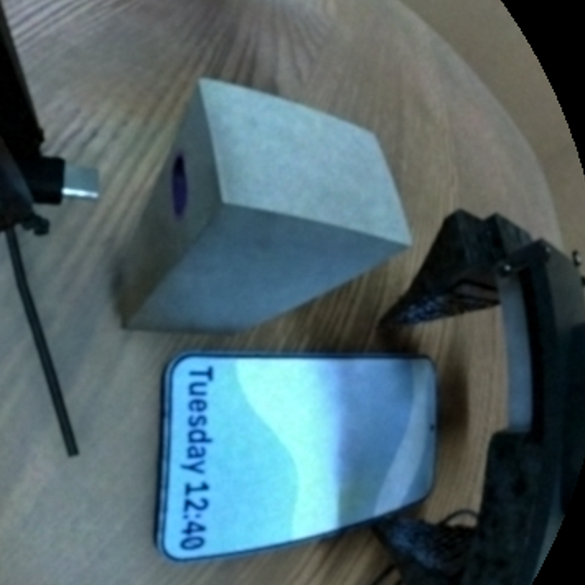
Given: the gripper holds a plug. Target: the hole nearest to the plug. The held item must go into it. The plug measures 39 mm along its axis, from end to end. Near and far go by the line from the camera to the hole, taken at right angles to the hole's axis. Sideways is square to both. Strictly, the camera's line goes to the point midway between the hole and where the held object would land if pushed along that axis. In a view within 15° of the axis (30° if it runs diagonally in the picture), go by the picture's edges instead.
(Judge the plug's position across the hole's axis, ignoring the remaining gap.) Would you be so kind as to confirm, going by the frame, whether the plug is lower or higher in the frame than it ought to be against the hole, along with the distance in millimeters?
Lower, 2 mm
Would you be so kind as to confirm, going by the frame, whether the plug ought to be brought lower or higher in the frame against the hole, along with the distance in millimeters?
Higher, 2 mm
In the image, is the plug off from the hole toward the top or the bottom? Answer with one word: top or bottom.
bottom
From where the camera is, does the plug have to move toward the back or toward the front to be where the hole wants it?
front
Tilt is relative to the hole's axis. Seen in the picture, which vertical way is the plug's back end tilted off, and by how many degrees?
Up, 2°
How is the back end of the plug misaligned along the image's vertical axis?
Tilted up
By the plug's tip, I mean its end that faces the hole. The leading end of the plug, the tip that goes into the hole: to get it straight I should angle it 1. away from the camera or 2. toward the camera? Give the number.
2
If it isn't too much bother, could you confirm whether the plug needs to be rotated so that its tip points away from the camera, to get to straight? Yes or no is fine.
No
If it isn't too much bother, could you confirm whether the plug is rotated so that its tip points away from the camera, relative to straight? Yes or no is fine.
Yes
